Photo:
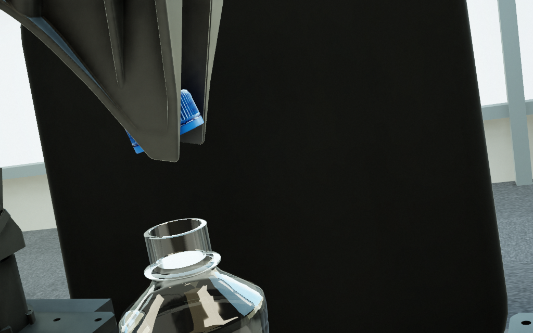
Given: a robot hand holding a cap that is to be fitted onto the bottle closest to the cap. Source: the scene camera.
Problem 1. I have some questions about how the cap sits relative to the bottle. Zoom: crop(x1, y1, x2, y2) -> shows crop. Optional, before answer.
crop(60, 90, 270, 300)
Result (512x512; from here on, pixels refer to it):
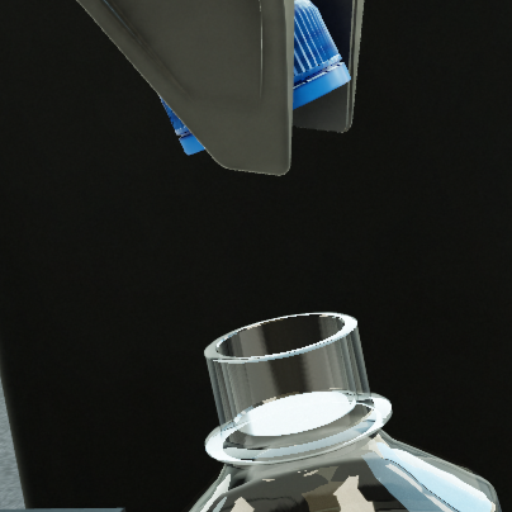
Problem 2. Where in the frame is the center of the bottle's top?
(280, 335)
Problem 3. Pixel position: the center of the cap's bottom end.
(269, 116)
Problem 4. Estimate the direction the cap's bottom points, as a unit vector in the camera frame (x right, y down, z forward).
[0.41, 0.90, 0.13]
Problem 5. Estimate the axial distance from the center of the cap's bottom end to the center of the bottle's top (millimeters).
35
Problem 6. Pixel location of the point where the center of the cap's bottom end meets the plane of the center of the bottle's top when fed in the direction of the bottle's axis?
(306, 305)
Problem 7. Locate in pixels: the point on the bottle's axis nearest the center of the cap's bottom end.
(240, 136)
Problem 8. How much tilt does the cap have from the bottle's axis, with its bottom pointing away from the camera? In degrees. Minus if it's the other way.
-6
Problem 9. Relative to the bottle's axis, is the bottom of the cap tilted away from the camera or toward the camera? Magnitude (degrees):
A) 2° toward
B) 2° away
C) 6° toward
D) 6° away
C
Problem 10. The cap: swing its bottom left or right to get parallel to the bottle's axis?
Left
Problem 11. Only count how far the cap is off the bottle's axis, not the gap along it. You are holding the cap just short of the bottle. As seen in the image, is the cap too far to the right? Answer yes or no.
Yes
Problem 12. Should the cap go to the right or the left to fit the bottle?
It should go to the left.
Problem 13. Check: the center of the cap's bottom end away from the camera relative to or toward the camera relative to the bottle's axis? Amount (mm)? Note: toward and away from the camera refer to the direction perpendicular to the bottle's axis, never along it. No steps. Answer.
16 mm away
